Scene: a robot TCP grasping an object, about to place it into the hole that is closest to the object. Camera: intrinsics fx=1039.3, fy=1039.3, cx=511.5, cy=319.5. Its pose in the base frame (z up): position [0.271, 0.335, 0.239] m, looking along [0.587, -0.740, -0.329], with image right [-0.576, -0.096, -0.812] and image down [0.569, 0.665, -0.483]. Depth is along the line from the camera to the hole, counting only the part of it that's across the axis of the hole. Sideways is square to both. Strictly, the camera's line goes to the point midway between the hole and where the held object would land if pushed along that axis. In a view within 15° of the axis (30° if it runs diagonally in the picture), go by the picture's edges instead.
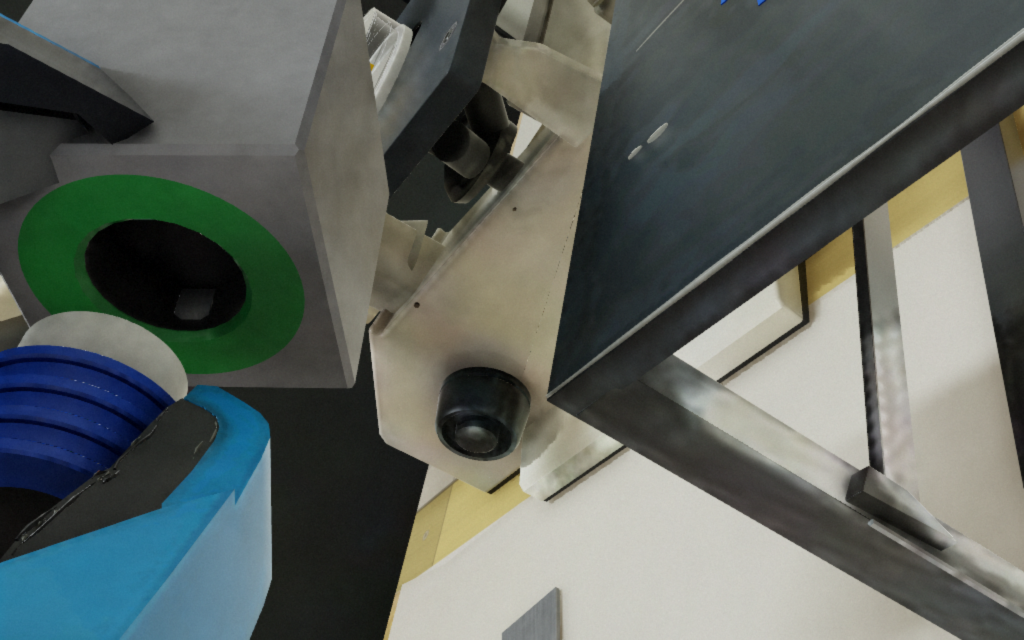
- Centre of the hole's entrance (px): [163, 283]
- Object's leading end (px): [106, 369]
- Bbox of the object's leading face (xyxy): [21, 308, 188, 424]
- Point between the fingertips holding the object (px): [74, 453]
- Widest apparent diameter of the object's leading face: 173 px
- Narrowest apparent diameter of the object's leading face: 108 px
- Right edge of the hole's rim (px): [244, 310]
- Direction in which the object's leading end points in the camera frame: [0.03, -0.67, 0.74]
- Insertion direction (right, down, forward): [0.03, -0.73, 0.68]
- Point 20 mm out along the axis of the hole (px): [137, 356]
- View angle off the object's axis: 49°
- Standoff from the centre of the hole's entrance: 21.3 mm
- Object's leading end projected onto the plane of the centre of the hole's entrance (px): [135, 291]

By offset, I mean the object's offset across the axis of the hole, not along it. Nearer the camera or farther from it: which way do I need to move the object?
Nearer the camera.

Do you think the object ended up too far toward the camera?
No

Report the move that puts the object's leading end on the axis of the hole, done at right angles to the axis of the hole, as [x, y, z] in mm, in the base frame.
[-5.8, -0.2, -3.8]

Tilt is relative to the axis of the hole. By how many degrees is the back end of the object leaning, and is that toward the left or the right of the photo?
3°, toward the left.

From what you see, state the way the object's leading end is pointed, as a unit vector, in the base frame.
[0.04, -1.00, 0.05]

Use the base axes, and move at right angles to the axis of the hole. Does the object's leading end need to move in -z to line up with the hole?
Yes

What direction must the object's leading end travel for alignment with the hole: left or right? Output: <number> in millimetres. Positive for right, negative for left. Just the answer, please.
4.6

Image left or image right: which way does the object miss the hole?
Image left

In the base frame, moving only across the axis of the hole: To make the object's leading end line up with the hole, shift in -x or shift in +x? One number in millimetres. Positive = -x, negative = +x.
5.8

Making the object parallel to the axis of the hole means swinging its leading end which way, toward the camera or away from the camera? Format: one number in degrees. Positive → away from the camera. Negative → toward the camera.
-5

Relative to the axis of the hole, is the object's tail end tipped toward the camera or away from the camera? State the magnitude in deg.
Toward, 5°
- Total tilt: 5°
